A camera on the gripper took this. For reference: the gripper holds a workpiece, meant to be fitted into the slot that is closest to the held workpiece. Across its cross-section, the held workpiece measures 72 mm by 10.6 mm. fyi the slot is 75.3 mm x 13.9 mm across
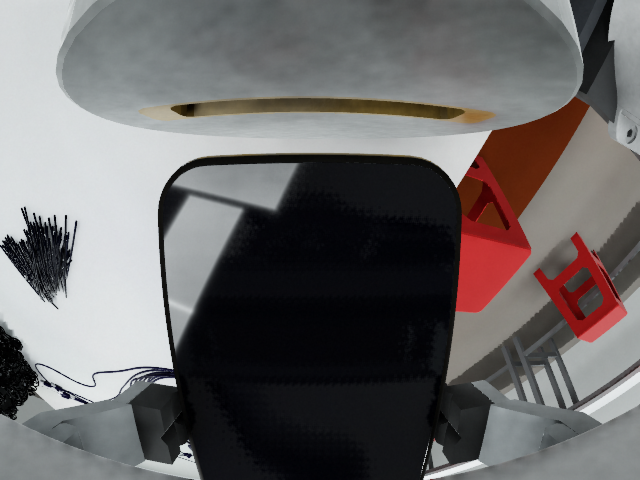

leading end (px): (309, 154)
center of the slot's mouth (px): (319, 105)
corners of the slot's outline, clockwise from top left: (165, 106), (470, 110), (448, 120), (185, 117)
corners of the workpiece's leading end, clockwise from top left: (181, 156), (437, 155), (423, 160), (196, 161)
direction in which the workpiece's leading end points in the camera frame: [0.00, -0.99, -0.11]
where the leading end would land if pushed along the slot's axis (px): (309, 99)
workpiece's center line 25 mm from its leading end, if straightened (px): (309, 261)
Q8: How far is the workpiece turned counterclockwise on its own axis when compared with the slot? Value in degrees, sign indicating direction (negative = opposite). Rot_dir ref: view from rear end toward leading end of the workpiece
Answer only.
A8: 1
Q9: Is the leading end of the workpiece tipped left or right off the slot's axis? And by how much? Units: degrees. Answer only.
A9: 0°
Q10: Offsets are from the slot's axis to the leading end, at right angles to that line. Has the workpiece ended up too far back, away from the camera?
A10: No
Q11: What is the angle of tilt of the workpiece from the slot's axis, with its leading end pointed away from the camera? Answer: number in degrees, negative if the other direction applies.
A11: 3
